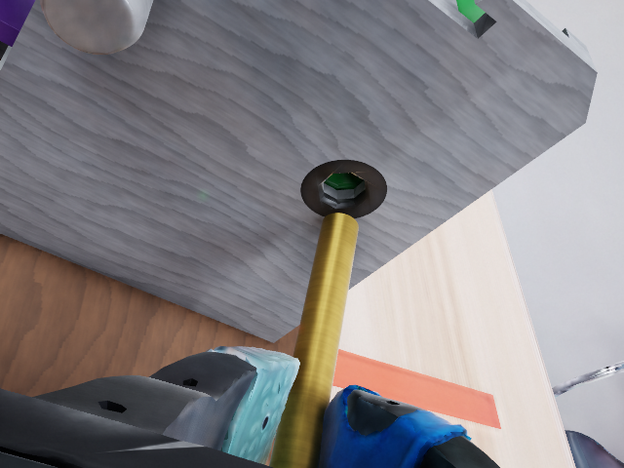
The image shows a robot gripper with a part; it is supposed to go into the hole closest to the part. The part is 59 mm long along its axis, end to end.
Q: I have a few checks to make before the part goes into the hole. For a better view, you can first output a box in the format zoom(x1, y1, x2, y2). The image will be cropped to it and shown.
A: zoom(240, 120, 450, 330)
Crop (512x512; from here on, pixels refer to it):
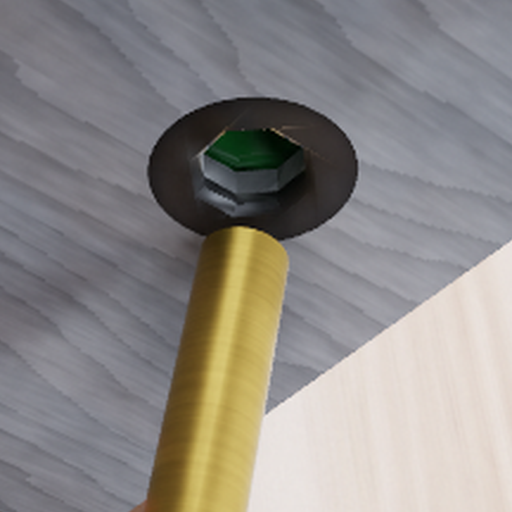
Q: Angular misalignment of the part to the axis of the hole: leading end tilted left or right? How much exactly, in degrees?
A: Right, 8 deg
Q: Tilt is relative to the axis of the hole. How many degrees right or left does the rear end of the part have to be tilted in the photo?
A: 8° right.
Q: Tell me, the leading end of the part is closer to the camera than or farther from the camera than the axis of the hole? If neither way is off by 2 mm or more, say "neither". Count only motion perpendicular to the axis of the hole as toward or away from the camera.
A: Farther
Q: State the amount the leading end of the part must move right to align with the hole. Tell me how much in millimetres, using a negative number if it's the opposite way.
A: 0.7
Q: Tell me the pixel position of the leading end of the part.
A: (244, 253)
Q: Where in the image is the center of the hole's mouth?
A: (253, 172)
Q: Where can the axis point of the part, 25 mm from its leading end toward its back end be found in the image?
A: (200, 488)
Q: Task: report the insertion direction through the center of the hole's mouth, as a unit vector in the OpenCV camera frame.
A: [0.04, -0.76, 0.65]
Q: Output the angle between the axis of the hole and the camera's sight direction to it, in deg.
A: 46 deg
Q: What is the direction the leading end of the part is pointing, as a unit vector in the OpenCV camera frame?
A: [0.17, -0.74, 0.65]
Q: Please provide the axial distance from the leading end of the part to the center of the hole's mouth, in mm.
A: 2.2 mm
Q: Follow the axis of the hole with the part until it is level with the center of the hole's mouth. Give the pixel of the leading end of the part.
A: (245, 235)
